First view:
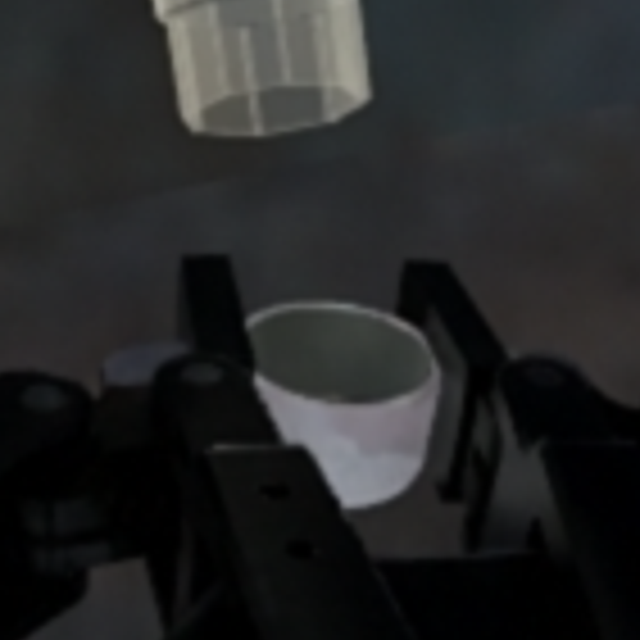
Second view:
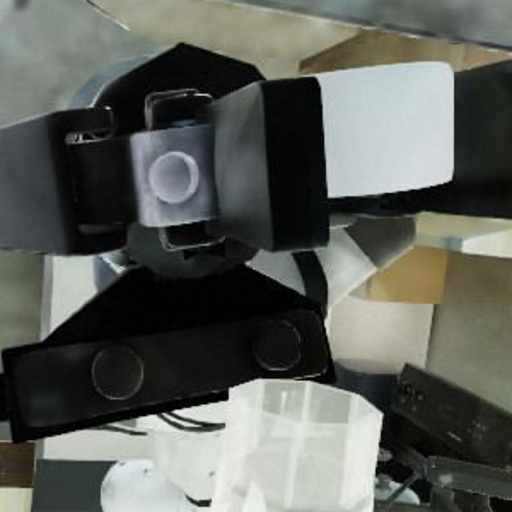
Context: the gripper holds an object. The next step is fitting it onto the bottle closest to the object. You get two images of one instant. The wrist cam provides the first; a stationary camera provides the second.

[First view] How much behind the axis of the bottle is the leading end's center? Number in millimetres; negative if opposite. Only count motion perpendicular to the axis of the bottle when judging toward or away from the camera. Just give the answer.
-1.1

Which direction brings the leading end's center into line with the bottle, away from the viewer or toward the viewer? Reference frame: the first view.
Away

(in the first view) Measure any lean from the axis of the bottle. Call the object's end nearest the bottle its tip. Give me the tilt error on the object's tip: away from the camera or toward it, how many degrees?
Toward the camera, 2°

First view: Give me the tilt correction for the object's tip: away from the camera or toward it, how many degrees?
Away from the camera, 2°

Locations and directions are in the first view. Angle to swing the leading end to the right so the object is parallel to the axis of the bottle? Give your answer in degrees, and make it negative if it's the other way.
-12

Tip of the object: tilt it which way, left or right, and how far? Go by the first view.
12° to the left
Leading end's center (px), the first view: (336, 351)
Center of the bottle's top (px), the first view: (274, 107)
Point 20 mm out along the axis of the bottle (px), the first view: (292, 248)
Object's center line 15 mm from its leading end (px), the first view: (323, 439)
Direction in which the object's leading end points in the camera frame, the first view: [0.03, -0.93, -0.38]
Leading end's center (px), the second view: (350, 184)
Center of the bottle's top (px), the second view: (303, 400)
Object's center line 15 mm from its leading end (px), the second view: (347, 88)
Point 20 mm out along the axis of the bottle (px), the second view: (317, 281)
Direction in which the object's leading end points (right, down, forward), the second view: [0.11, 0.96, 0.24]
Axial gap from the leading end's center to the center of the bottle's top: 35.9 mm
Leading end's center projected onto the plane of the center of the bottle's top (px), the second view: (324, 397)
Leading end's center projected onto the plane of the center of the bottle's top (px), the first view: (310, 104)

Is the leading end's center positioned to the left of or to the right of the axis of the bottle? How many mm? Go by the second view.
Right, 3.3 mm

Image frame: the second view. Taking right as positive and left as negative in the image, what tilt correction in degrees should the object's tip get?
-9°

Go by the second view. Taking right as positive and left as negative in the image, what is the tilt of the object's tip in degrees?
9°

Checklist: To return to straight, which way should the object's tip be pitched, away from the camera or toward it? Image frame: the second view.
The tip should be pitched 8° toward the camera.

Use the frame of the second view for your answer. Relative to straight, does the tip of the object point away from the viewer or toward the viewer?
away
